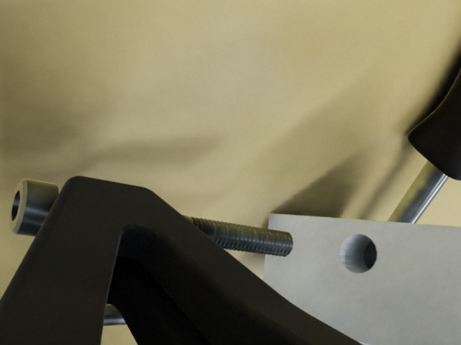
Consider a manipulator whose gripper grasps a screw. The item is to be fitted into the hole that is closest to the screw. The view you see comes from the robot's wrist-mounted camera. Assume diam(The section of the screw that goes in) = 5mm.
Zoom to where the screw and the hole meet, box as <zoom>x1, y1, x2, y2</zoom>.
<zoom>130, 65, 410, 345</zoom>
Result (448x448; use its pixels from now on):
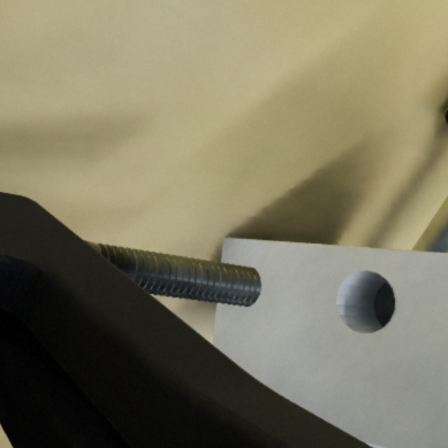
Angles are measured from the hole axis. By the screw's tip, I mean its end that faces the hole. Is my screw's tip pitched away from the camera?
No.
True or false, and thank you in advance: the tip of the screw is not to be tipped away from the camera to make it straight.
False
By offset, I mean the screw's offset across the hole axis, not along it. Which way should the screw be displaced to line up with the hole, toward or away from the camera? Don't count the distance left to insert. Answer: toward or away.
toward
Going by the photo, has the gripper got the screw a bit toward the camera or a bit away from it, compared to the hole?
A bit away from the camera, 2 mm.
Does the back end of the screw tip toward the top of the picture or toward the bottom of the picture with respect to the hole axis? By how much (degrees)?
Up, 1°
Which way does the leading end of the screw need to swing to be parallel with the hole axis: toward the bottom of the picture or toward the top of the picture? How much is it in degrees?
Up, 1°
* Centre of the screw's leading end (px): (251, 287)
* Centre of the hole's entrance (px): (365, 301)
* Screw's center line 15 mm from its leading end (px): (150, 272)
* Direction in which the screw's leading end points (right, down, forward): [0.83, 0.18, 0.53]
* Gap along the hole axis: 29 mm
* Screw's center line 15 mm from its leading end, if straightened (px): (179, 278)
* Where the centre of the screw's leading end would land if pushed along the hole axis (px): (352, 299)
